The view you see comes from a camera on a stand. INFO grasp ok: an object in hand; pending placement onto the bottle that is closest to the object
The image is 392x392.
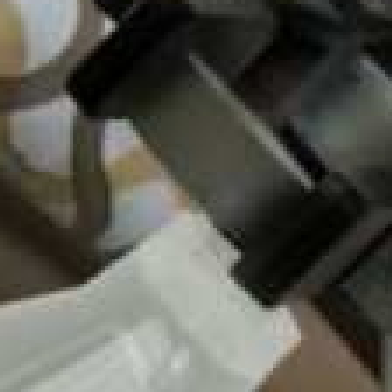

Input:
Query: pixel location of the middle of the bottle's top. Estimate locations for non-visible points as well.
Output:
[243, 273]

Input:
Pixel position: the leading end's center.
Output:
[192, 180]

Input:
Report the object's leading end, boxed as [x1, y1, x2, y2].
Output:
[121, 105, 261, 255]

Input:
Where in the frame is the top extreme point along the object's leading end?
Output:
[123, 104]

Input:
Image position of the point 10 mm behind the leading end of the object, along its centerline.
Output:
[244, 133]

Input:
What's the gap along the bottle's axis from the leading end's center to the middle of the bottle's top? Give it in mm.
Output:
3 mm

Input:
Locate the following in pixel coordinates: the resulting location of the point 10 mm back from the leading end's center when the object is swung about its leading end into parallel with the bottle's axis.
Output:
[244, 132]

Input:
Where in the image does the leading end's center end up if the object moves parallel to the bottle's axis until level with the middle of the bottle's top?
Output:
[177, 193]

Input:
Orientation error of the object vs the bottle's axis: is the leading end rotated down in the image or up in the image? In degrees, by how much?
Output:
0°

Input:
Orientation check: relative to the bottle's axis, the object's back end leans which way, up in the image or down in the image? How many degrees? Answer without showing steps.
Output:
0°

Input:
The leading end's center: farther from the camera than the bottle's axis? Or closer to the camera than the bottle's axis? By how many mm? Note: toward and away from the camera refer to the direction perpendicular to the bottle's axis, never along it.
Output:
Hard to tell from this view: somewhere between 3 mm farther and 17 mm farther. A closer look or another angle would help.

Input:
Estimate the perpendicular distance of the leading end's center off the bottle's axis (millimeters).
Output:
16 mm
